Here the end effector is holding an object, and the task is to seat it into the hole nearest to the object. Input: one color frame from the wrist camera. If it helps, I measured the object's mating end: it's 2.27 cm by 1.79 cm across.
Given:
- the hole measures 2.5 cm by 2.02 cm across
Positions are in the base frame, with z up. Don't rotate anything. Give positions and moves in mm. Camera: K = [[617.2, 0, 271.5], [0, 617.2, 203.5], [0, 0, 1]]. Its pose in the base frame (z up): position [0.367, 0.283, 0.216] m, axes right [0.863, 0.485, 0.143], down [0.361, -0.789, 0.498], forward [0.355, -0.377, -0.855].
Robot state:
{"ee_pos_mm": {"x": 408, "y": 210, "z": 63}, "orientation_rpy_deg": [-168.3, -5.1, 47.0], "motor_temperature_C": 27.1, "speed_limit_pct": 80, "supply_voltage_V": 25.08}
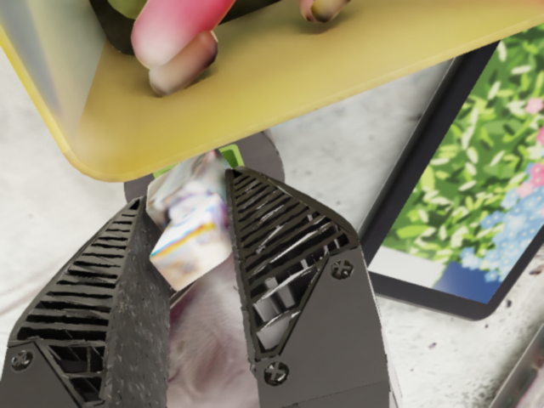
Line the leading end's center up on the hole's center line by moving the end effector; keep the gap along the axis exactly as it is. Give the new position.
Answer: {"x": 416, "y": 201, "z": 63}
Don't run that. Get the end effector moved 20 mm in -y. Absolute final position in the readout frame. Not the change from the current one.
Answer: {"x": 408, "y": 190, "z": 63}
